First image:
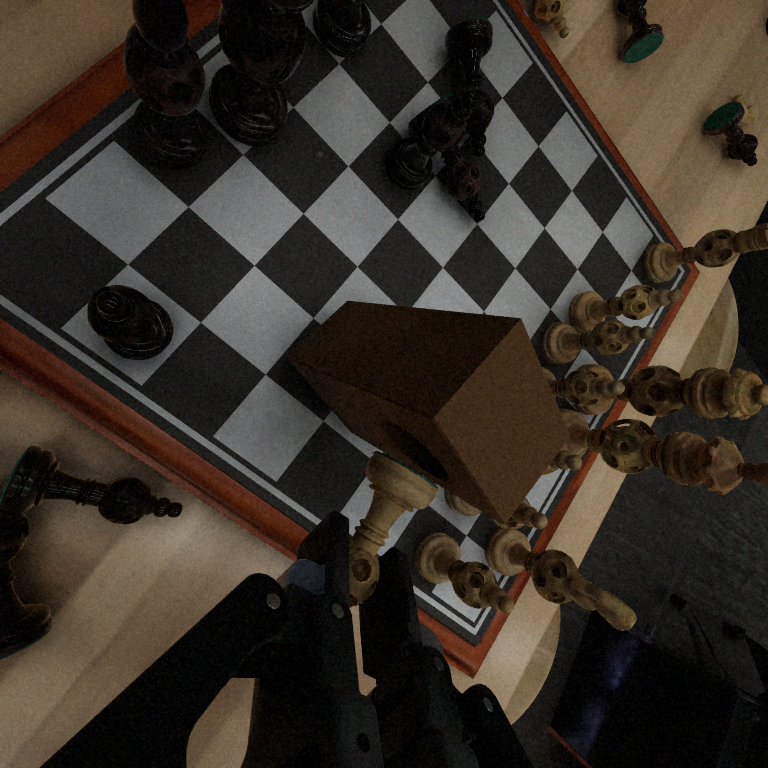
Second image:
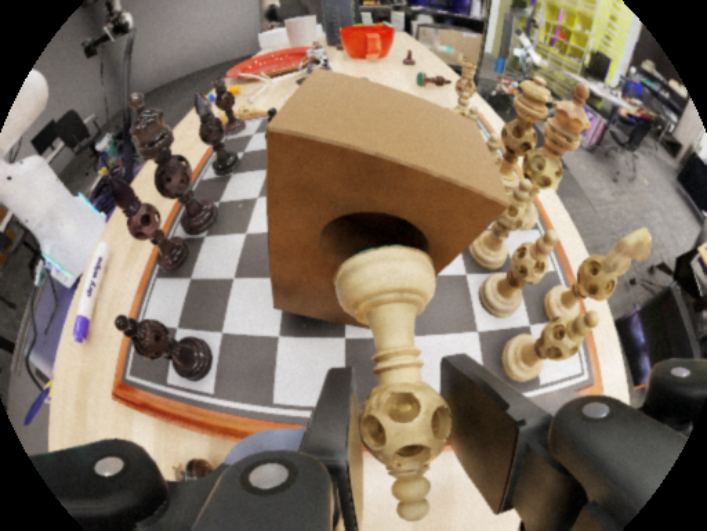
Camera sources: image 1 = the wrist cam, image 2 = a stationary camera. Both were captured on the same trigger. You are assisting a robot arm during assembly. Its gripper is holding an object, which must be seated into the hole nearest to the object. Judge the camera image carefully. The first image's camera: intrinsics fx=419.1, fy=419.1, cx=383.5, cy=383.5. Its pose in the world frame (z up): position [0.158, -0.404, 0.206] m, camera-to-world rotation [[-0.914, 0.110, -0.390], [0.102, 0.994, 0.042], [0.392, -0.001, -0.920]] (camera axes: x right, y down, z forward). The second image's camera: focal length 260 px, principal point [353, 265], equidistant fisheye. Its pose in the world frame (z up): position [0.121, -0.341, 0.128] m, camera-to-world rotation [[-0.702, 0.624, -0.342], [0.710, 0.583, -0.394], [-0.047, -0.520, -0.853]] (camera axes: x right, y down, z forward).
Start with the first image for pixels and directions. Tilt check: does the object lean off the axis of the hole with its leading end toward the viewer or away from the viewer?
Toward

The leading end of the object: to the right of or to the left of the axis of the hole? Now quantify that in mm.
2.4 mm right

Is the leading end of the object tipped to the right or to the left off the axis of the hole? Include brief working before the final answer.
Leading end at [406, 469]
30 mm back along its center line: [366, 541]
If it were straight, that would be at [352, 531]
The difference has a component of 17.3 px to the right
At about 2.8 px/mm, that's 17.3 / 2.8 = 6.2 mm
Its rear end leans asin(6.2 / 30) = 12° that way, so its leading end points to the left
Final answer: Left

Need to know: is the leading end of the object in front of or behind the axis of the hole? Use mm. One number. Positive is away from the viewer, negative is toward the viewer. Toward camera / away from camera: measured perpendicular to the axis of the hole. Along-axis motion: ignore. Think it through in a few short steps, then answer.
The first image: leading end at [406, 469], hole at [413, 450]
The second image: leading end at [383, 273], hole at [373, 250]
Let g be the gap along the axis, d the offset away from the first image's camera, and s the offset to the right in the first image
s ≈ 2.4 mm
In the first image it looks 7.2 mm out along the axis: 0.98 g + 0.22 d = 7.2
In the second image it looks 3.7 mm across the axis (right is positive): 0.48 d + 0.88 s = 3.7
Solving: g = 6.6 mm, d = 3.3 mm
Final answer: 3.3
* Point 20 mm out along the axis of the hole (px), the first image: [378, 490]
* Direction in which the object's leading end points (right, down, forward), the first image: [0.50, -0.83, 0.25]
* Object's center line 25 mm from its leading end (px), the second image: [397, 357]
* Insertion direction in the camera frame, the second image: [0.12, -0.85, 0.51]
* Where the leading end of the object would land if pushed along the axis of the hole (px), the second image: [385, 255]
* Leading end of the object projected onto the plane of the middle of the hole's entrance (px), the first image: [417, 456]
